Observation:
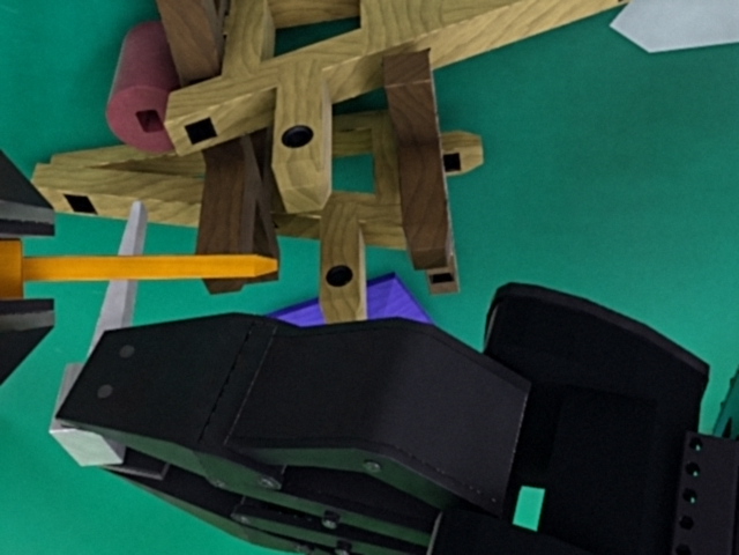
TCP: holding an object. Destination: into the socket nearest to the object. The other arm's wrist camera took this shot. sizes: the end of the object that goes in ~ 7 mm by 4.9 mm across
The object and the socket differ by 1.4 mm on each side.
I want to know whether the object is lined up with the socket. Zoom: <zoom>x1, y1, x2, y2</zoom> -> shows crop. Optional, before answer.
<zoom>30, 60, 270, 300</zoom>
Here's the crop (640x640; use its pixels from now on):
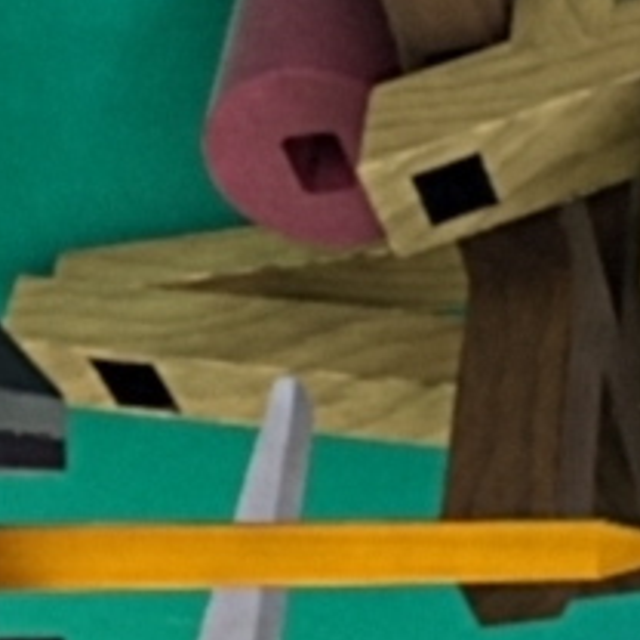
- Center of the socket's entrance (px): [319, 163]
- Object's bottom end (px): [296, 392]
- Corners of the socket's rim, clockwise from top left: [277, 138], [335, 130], [361, 188], [304, 195]
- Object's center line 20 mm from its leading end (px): [267, 520]
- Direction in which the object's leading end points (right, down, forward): [0.01, -0.79, 0.62]
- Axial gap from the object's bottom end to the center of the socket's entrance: 35 mm
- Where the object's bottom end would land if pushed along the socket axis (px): [333, 198]
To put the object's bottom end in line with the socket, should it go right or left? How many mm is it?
3 mm left
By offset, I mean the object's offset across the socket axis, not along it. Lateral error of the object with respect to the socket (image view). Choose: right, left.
Right
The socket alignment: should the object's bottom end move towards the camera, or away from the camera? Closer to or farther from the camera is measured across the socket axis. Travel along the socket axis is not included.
Towards
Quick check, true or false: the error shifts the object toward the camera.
False
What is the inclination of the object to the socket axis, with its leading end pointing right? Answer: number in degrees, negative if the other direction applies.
1.3
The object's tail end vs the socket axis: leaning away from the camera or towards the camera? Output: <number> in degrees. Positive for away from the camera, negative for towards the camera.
1.1
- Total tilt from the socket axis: 1.7°
